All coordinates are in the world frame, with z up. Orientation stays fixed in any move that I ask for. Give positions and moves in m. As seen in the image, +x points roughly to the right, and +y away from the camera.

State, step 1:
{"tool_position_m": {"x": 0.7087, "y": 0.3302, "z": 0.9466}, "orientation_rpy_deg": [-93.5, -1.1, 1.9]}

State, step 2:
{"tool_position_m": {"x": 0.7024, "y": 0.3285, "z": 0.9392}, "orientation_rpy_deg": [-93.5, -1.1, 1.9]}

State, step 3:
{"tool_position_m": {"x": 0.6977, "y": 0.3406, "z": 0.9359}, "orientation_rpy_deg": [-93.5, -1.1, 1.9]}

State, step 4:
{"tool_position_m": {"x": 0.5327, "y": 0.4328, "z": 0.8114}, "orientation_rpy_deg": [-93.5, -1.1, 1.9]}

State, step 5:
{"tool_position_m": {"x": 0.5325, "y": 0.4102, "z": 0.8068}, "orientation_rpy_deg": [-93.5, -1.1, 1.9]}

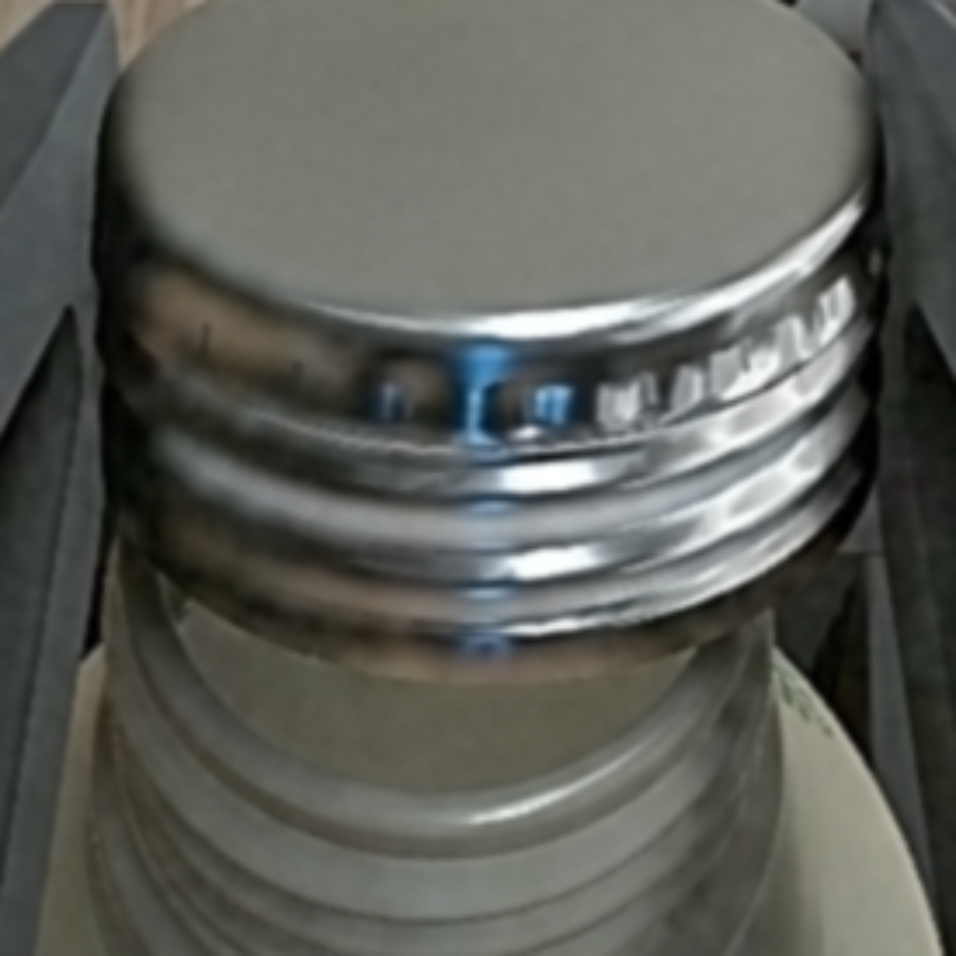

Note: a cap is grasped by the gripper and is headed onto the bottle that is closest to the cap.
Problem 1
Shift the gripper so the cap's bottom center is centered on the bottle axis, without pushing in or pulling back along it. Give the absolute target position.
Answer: {"x": 0.5303, "y": 0.4091, "z": 0.8068}
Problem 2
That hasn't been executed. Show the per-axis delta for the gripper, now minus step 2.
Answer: {"x": -0.1699, "y": 0.0817, "z": -0.1324}
